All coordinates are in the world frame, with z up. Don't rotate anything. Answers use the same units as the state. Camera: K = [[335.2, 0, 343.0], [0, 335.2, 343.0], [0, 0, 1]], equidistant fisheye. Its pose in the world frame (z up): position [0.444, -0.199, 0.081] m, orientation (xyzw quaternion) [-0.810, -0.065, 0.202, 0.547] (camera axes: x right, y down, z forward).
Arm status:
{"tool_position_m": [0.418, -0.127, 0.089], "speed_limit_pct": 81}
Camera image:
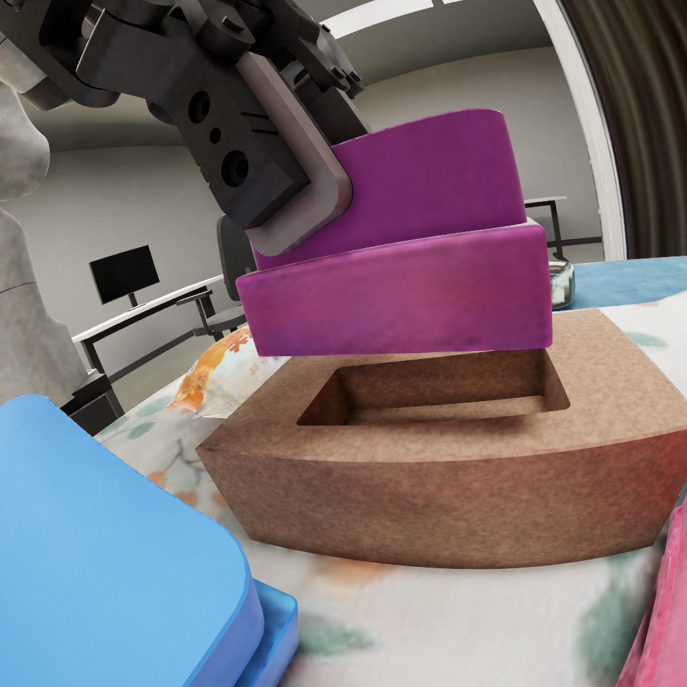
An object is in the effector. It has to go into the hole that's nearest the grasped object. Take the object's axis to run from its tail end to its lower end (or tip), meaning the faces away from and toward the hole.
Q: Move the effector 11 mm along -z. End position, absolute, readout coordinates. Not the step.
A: [0.418, -0.127, 0.078]

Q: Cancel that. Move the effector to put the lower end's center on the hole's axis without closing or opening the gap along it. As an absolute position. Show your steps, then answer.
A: Now at [0.418, -0.127, 0.089]
Move by [0.003, 0.003, 0.000]
x: 0.418 + 0.003 = 0.421
y: -0.127 + 0.003 = -0.124
z: 0.089 + 0.000 = 0.089
Answer: [0.421, -0.124, 0.089]
